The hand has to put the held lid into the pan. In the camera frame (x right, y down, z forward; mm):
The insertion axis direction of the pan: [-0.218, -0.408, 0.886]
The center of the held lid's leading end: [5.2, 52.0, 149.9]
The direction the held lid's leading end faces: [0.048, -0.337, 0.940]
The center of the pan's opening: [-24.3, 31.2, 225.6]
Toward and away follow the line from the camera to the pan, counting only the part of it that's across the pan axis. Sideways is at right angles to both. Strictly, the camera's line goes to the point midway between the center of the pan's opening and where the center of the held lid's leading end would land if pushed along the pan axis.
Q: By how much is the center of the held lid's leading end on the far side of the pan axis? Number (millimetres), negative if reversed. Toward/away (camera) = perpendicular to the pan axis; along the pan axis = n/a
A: -10

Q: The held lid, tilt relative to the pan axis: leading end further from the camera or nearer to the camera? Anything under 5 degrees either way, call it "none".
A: further

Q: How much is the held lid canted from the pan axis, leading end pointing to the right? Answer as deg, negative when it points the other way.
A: +13.9

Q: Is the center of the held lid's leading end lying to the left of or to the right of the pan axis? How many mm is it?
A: right, 14 mm
